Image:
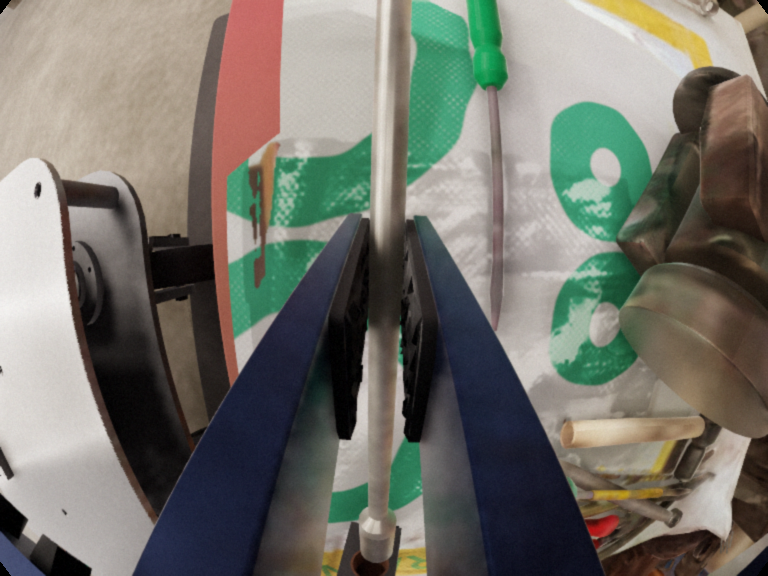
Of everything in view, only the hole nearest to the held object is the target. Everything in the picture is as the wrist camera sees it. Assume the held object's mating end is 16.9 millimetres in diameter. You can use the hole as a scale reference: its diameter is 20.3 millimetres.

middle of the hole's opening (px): (369, 563)
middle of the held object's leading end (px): (376, 549)
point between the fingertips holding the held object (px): (386, 261)
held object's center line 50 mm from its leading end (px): (378, 505)
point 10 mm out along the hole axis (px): (369, 558)
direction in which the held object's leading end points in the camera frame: [-0.03, 0.93, 0.36]
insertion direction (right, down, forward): [-0.01, 0.94, 0.34]
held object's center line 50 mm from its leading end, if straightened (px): (375, 503)
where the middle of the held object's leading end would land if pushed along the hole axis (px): (377, 567)
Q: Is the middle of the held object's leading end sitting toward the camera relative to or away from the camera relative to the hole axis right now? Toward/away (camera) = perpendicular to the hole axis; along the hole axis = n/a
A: toward
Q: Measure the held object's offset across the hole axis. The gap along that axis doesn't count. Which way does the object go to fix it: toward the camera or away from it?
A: Away from the camera, 3.2 mm.
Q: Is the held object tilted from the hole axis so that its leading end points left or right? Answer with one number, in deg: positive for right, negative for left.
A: -1
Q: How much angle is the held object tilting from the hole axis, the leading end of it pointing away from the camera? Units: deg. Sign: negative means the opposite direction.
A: 1
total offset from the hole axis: 5.2 mm
